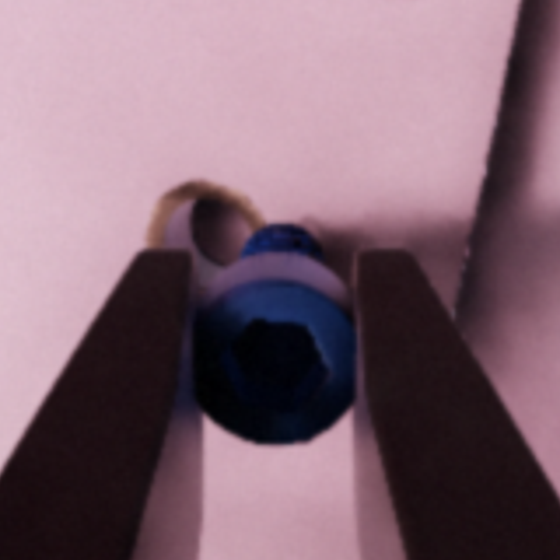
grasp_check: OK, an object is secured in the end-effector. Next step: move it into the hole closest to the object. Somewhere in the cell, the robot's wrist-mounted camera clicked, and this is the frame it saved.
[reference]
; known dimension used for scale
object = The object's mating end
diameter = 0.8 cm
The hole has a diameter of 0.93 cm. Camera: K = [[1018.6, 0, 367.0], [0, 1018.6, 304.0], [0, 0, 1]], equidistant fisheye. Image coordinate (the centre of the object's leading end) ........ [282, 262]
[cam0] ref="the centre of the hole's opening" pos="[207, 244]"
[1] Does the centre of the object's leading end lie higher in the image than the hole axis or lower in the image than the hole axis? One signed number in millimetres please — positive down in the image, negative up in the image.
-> 1.2
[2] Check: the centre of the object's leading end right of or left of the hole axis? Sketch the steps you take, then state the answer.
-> Leading end at [282, 262], hole at [207, 244]
Gap along the axis ≈ 1.4 mm
Pushed straight in, it lands at [285, 259]
Its miss has a component of 77.8 px right
Scale that way ≈ 9.93 px/mm
Offset = 77.8 / 9.93 = 7.8 mm
Answer: right
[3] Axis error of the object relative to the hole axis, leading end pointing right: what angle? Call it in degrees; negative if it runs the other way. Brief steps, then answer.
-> Leading end at [282, 262]
20 mm back along its center line: [277, 329]
If it were straight, that would be at [224, 324]
The difference has a component of 51.4 px right
At about 12.62 px/mm, that's 51.4 / 12.62 = 4.1 mm
Its tail end leans asin(4.1 / 20) = 12° that way, so its leading end points left
Answer: -12
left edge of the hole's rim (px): [162, 243]
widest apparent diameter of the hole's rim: 95 px
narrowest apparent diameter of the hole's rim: 88 px
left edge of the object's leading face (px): [240, 263]
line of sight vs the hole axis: 22 deg
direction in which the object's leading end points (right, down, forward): [-0.06, -0.30, 0.95]
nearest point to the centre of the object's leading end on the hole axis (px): [203, 247]
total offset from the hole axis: 7.9 mm
